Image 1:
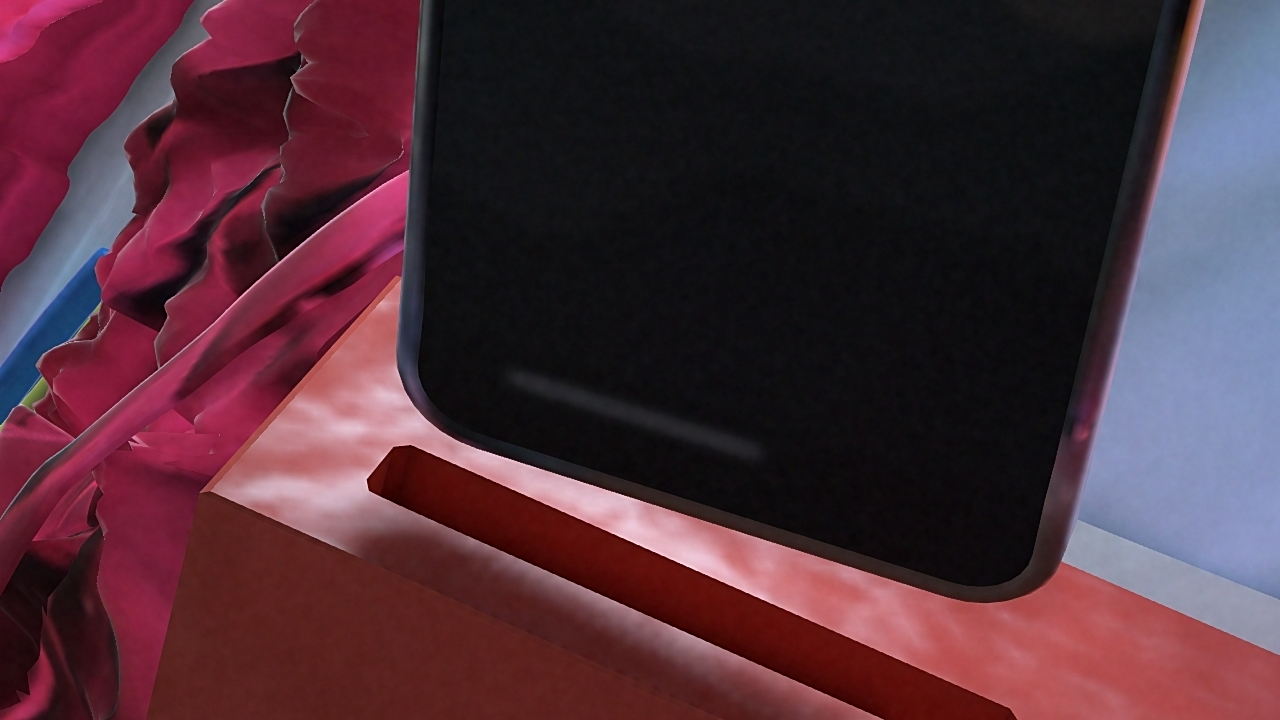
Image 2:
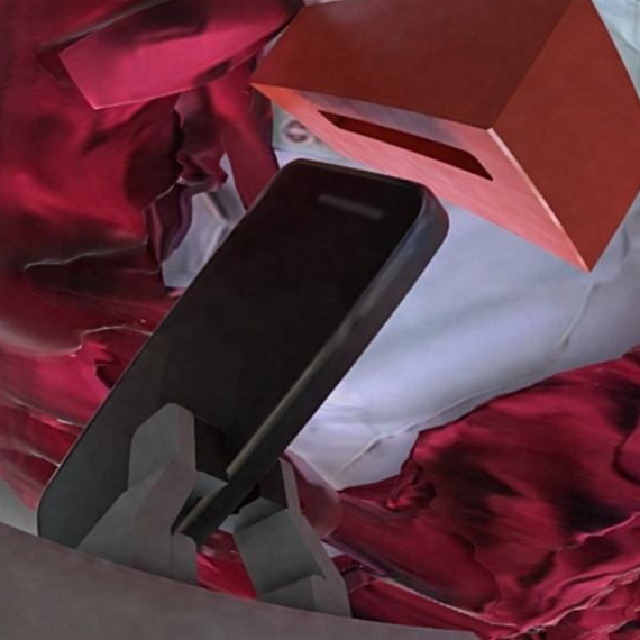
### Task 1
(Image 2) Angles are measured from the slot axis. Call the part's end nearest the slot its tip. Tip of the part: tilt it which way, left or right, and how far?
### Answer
1.6° to the left
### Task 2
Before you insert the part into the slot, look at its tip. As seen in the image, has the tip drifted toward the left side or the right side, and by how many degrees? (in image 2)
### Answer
The right side, 1.6 degrees
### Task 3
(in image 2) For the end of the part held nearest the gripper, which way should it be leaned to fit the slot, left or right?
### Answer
right
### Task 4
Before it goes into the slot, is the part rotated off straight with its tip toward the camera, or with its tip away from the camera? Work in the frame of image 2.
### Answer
It's rotated with its tip away from the camera.
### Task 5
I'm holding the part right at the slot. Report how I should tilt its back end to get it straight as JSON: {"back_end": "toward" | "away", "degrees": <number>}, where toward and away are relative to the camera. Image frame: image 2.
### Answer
{"back_end": "away", "degrees": 9.2}
